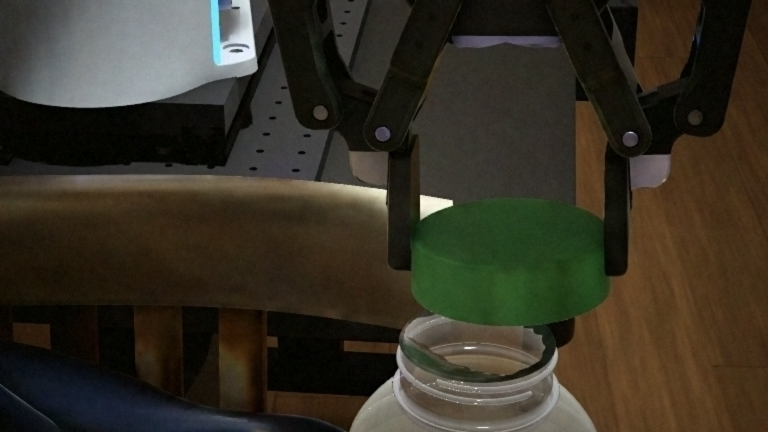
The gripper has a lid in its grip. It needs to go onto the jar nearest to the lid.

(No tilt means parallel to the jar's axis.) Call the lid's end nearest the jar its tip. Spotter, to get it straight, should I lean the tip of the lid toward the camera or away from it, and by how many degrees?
Away from the camera, 7°
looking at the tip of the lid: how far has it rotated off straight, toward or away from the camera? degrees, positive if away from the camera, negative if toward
-7°
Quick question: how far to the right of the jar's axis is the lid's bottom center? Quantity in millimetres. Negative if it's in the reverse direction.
10
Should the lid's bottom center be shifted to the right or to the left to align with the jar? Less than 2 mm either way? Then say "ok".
Left
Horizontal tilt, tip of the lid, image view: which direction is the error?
Right
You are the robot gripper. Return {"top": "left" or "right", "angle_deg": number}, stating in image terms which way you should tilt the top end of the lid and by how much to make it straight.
{"top": "right", "angle_deg": 3}
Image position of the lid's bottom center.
(510, 286)
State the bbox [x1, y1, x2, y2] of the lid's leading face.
[411, 250, 611, 326]
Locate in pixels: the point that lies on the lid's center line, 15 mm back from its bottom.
(510, 240)
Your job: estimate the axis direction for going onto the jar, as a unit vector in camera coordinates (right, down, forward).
[0.00, 0.89, 0.45]
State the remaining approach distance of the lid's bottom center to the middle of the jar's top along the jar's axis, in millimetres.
19 mm
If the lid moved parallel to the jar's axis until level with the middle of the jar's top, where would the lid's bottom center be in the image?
(508, 339)
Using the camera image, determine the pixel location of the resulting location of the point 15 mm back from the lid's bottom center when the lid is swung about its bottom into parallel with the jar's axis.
(512, 242)
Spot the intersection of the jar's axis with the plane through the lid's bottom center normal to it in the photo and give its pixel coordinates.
(478, 285)
